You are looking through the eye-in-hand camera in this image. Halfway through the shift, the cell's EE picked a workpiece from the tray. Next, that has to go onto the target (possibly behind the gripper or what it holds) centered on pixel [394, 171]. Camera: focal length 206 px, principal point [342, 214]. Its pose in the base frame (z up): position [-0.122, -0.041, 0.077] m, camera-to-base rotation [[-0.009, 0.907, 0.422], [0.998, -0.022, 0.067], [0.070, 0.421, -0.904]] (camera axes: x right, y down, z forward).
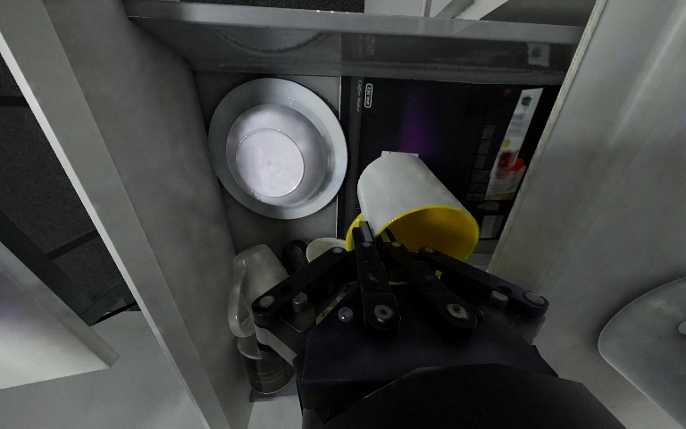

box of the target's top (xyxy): [335, 74, 472, 239]

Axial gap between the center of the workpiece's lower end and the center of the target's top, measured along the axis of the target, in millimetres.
Unclear from this far: probably 25 to 54 mm. A closer look would settle it.

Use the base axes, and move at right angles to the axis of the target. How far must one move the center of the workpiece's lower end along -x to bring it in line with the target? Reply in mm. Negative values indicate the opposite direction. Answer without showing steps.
5
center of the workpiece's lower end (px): [392, 186]

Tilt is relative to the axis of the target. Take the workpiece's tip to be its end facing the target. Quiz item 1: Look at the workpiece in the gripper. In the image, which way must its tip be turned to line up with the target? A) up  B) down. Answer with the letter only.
B

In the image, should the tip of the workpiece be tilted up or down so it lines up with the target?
down

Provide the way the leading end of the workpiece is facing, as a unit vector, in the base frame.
[-0.21, 0.02, -0.98]

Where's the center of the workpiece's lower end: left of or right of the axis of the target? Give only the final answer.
left

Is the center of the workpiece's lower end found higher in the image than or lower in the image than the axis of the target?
lower

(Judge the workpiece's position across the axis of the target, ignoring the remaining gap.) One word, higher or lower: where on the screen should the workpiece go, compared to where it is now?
higher

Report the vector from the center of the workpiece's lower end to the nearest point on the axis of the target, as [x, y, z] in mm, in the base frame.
[-4.9, 16.4, 0.0]
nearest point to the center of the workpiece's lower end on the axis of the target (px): [407, 182]
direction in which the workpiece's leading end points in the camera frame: [-0.05, -0.60, 0.79]
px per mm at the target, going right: 0.7

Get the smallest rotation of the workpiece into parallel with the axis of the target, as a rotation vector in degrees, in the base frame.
[-1, -12, 0]
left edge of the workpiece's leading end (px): [357, 186]
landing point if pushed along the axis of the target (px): [382, 175]
